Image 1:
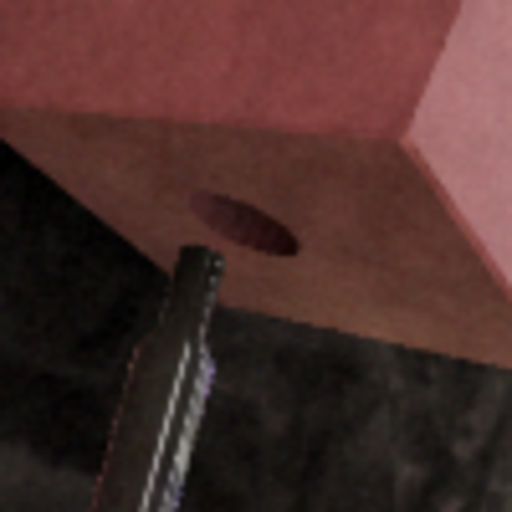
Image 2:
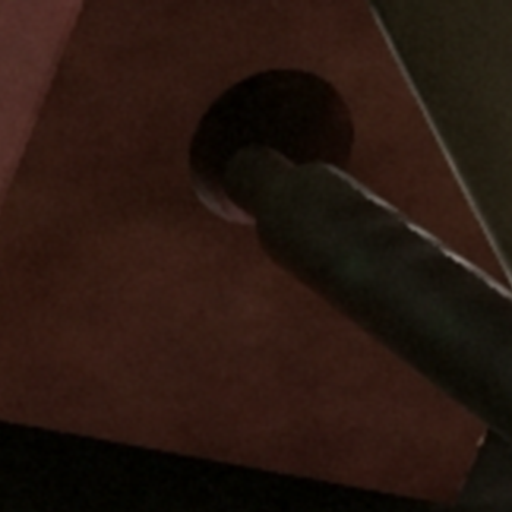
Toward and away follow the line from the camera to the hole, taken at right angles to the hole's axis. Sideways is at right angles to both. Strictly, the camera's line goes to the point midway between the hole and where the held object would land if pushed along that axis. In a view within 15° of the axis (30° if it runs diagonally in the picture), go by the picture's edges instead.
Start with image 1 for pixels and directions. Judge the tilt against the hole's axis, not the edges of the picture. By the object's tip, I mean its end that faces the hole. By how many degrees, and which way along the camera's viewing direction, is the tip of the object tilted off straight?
10° away from the camera
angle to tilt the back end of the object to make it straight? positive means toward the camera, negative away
-10°
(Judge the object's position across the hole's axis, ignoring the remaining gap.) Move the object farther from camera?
Yes
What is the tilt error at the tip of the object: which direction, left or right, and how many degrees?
Left, 7°
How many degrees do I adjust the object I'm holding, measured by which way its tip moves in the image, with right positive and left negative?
7°
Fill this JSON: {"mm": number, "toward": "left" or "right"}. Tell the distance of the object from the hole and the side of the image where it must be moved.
{"mm": 3.0, "toward": "right"}
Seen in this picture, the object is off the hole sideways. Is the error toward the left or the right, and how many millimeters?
Toward the left, 3.0 mm
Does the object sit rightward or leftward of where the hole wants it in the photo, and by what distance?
Leftward, 3.0 mm
